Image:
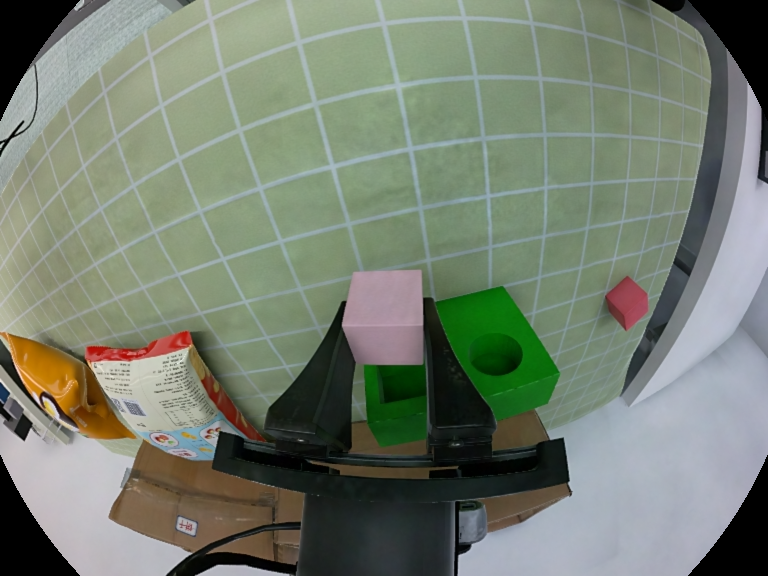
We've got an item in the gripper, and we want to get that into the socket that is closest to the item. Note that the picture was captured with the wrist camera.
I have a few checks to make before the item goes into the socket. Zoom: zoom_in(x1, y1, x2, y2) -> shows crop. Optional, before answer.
zoom_in(270, 240, 480, 450)
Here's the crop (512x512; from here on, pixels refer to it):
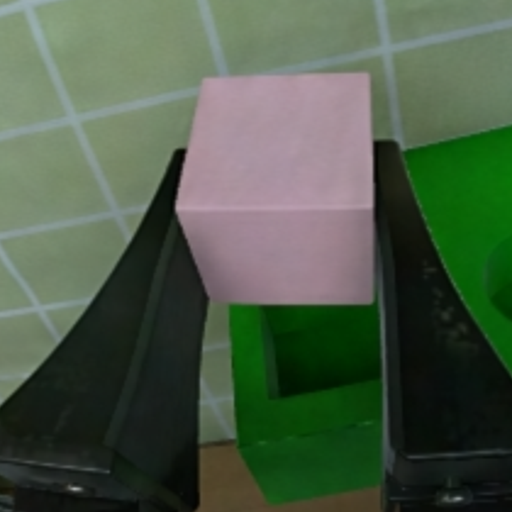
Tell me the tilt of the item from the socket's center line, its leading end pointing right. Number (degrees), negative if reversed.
-3
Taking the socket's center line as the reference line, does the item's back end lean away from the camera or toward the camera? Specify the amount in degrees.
10 degrees toward
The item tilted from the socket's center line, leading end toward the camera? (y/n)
No
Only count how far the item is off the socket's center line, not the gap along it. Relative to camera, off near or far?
Far
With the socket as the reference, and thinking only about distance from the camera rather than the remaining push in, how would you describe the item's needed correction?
Closer to the camera
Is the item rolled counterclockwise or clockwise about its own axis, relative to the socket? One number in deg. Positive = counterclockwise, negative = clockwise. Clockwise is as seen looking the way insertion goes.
-11
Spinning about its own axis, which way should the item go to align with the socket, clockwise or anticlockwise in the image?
It should go anticlockwise.
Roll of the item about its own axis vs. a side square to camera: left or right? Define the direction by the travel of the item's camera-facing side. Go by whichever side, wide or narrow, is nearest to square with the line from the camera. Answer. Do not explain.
Left
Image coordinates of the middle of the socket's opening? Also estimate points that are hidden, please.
(331, 328)
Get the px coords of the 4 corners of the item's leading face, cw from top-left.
(228, 180), (372, 177), (374, 305), (210, 304)
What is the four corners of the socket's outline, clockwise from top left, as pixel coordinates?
(257, 290), (387, 263), (416, 370), (267, 400)
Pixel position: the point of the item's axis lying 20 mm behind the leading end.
(286, 183)
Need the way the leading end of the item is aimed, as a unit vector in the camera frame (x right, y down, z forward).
[0.11, 0.70, 0.71]
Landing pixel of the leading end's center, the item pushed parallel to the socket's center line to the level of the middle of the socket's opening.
(318, 322)
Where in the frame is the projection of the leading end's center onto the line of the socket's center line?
(310, 244)
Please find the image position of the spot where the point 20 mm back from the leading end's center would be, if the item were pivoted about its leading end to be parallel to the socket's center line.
(278, 172)
